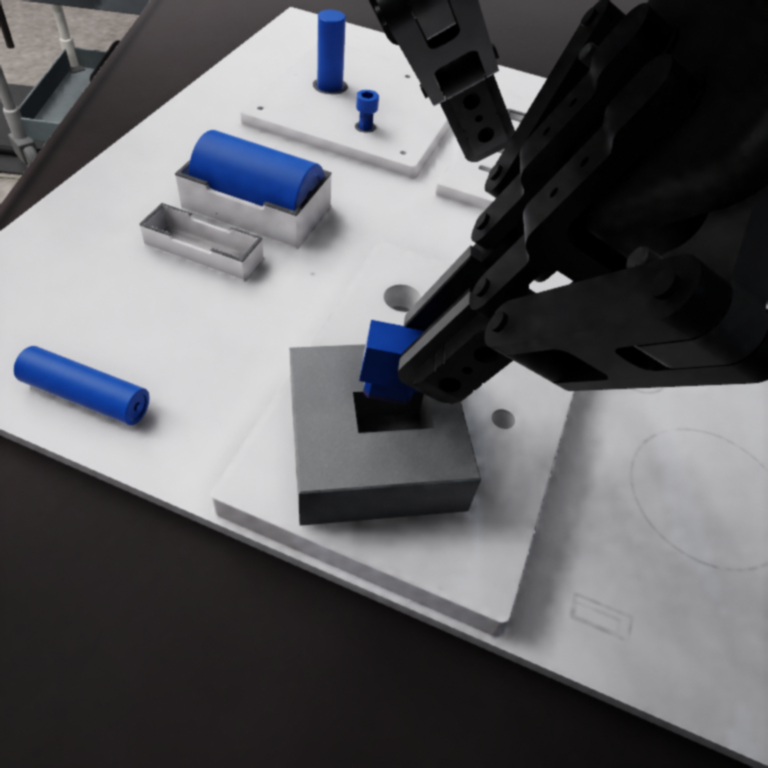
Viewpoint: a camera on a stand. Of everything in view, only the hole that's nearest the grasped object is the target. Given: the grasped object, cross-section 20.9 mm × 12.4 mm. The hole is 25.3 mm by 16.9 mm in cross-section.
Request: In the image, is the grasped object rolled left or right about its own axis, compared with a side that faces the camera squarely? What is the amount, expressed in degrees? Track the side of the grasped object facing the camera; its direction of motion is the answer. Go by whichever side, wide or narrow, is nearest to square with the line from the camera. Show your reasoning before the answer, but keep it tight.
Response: Across its bottom, its midline runs from (363, 387) to (411, 396)
Square to the camera, that would run from (364, 386) to (411, 398)
So it's rolled about 6° right
Final answer: right, 6°

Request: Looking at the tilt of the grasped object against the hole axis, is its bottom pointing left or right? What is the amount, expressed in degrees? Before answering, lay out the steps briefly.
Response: Bottom at (387, 392)
20 mm back along its center line: (398, 352)
If it were straight, that would be at (393, 353)
The difference has a component of 4.6 px right
At about 3.18 px/mm, that's 4.6 / 3.18 = 1.4 mm
Its rear end leans asin(1.4 / 20) = 4° that way, so its bottom points left
Final answer: left, 4°

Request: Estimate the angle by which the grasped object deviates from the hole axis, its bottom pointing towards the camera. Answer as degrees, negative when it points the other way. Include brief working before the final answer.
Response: If it were straight, the grasped object would be seen about 38° from end-on
It's seen about 41° from end-on
Its rear end leans 41 - 38 = 3° farther from the camera, so its bottom points closer to the camera
Final answer: 3

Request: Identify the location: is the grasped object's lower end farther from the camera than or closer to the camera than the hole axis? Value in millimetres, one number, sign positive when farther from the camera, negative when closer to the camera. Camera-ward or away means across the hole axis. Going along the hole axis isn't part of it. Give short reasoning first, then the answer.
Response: Bottom at (387, 392), hole at (392, 409)
Gap along the axis ≈ 3.0 mm
Pushed straight in, it lands at (386, 397)
Its miss has a component of 11.0 px farther from the camera
Scale that way ≈ 2.36 px/mm
Offset = 11.0 / 2.36 = 4.7 mm
Final answer: 4.7

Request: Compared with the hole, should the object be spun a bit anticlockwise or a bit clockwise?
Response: anticlockwise

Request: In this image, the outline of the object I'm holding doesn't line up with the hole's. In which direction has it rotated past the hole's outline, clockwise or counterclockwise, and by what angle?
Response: Clockwise, 14°.
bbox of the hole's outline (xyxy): [352, 388, 433, 433]
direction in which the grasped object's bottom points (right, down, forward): [-0.17, 0.64, 0.75]
